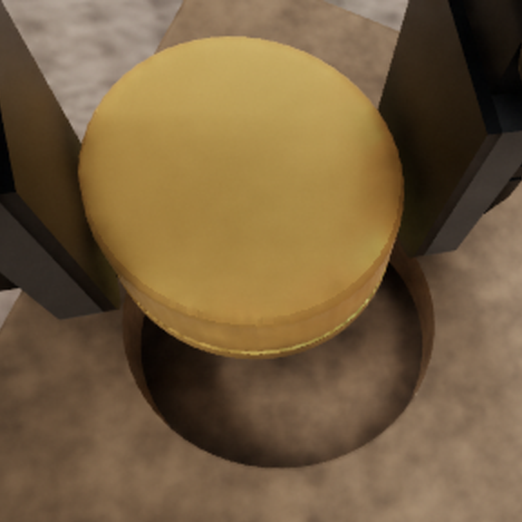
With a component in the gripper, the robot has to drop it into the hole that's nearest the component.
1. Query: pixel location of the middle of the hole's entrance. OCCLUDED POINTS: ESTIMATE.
(286, 316)
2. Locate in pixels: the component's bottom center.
(256, 229)
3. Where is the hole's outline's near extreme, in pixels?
(304, 466)
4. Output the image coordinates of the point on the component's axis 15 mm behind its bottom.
(251, 181)
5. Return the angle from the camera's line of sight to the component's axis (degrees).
23°
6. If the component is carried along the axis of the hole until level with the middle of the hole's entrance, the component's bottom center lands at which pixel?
(258, 239)
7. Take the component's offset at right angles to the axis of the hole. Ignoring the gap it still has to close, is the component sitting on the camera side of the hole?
No
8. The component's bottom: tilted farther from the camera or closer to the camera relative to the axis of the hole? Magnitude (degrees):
Farther, 4°
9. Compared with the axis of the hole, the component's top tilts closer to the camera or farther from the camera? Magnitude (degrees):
Closer, 4°
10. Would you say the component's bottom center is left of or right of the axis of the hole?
Left
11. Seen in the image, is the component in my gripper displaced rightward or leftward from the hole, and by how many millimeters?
Leftward, 2.8 mm
